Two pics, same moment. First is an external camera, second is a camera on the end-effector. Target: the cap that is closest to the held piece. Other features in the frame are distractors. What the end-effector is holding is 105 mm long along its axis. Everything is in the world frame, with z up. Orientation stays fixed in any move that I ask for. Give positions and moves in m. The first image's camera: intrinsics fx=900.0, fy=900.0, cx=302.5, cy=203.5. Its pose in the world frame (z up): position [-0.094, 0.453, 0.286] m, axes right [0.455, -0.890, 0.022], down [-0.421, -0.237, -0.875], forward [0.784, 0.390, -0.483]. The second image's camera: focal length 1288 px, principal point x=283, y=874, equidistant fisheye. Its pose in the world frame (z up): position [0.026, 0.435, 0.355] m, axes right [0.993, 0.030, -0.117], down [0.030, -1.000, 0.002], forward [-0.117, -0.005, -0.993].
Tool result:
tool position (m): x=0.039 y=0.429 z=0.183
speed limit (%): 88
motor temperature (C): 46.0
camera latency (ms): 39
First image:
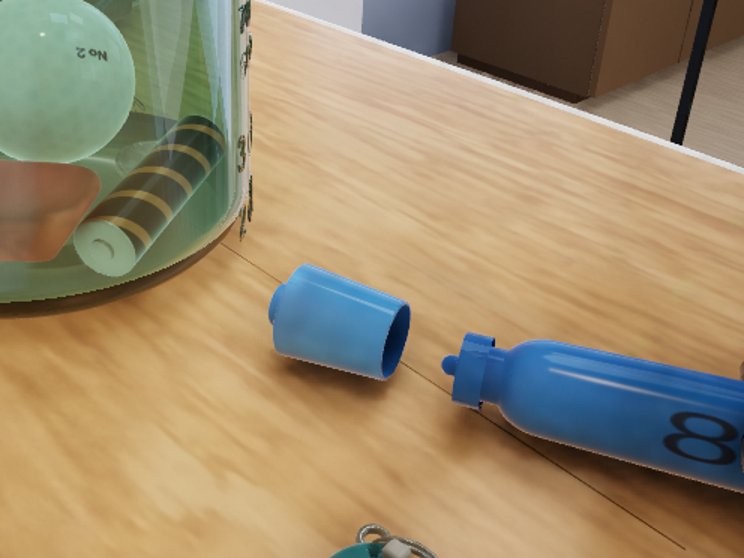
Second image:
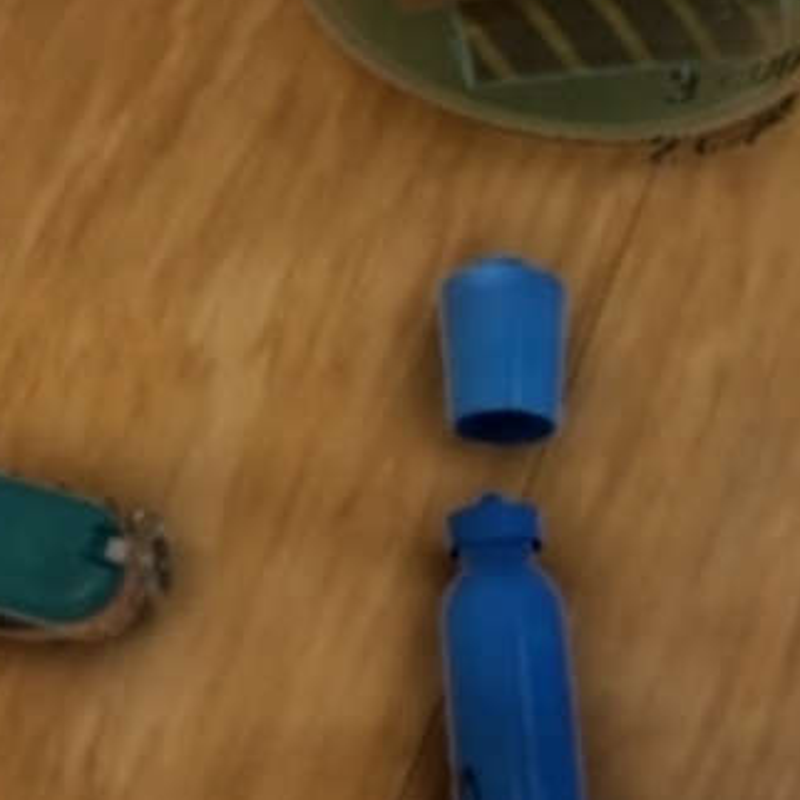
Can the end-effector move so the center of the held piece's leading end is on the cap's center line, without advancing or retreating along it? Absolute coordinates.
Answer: x=0.041 y=0.429 z=0.183
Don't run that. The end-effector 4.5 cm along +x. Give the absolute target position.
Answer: x=0.084 y=0.429 z=0.183
